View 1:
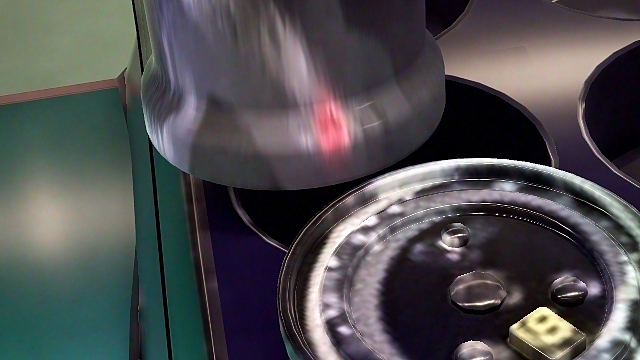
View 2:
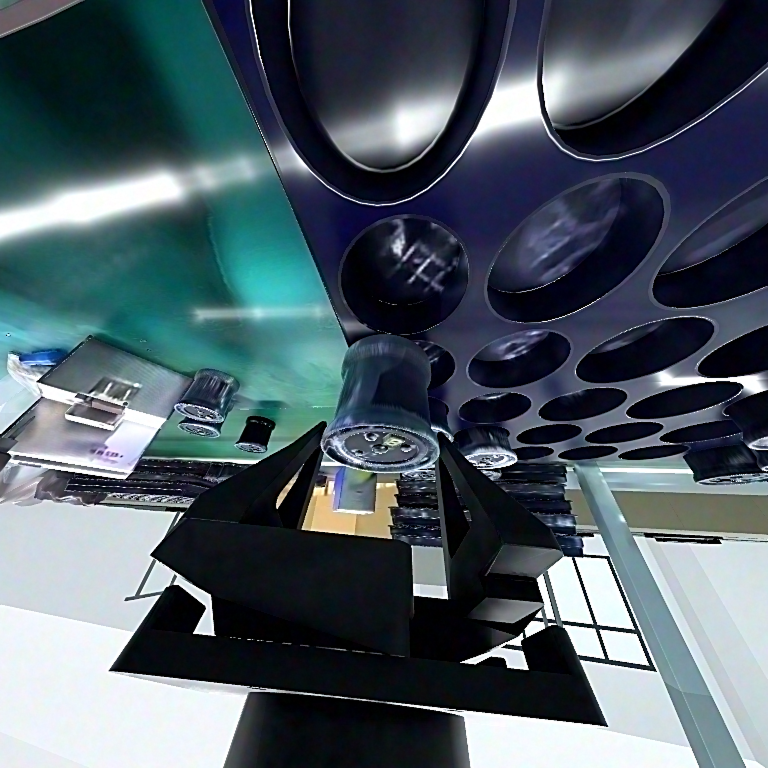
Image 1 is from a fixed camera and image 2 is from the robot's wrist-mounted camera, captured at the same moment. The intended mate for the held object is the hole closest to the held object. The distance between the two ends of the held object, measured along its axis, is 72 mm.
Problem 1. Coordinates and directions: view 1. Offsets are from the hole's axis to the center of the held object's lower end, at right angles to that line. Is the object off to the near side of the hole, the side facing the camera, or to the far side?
far

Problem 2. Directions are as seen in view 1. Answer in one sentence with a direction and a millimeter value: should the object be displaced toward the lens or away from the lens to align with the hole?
It should be displaced 12.4 mm toward the lens.

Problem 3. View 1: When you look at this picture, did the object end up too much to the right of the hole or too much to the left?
left

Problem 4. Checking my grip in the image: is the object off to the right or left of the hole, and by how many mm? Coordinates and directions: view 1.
Left, 21.5 mm

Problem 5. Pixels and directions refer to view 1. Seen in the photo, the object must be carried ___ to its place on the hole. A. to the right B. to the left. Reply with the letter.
A

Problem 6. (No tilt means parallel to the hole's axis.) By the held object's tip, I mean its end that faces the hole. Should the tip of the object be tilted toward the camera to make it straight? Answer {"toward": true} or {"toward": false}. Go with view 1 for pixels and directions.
{"toward": false}

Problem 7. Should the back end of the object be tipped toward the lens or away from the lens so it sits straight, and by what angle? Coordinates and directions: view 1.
Toward the lens, 5.3°
